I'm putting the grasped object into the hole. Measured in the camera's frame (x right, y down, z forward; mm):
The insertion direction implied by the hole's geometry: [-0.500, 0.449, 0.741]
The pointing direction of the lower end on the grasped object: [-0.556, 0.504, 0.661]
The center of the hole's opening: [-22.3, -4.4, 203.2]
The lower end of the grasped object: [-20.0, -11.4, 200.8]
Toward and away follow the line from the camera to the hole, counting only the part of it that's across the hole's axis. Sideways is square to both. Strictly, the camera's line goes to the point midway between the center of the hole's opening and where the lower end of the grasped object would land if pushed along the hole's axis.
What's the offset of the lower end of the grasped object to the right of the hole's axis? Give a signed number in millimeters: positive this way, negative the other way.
-3.1

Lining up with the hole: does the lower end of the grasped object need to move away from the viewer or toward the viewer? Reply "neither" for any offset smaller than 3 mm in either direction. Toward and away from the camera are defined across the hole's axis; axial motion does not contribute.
toward

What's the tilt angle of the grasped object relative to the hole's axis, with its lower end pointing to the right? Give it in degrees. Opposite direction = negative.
-1

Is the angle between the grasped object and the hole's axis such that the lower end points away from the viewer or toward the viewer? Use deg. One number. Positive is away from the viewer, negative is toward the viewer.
-6
